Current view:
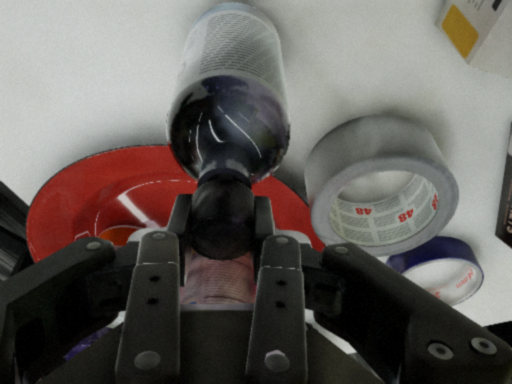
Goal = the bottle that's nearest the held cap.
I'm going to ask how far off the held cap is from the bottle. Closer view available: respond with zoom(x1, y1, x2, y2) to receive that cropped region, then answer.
zoom(160, 140, 300, 280)
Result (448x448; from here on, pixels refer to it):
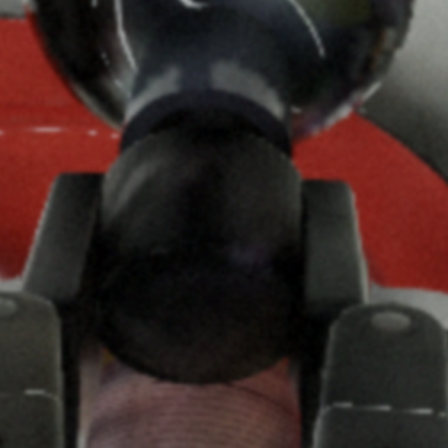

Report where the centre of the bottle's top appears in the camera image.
(206, 155)

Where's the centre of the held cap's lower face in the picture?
(204, 201)

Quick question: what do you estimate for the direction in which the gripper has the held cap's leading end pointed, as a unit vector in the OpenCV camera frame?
[-0.03, -0.66, 0.75]

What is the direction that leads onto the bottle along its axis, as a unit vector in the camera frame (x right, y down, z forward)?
[-0.01, -0.68, 0.74]

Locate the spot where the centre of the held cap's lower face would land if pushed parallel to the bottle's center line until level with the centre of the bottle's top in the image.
(205, 190)

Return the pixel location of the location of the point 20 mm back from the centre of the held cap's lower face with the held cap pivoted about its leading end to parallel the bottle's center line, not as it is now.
(196, 318)

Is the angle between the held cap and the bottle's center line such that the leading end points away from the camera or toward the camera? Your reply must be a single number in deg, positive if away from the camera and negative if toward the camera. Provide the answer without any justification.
1

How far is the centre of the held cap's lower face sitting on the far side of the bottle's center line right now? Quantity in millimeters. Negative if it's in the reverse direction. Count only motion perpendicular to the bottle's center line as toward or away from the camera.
6.2

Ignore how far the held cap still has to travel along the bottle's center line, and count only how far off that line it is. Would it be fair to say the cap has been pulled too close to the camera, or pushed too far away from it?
pushed
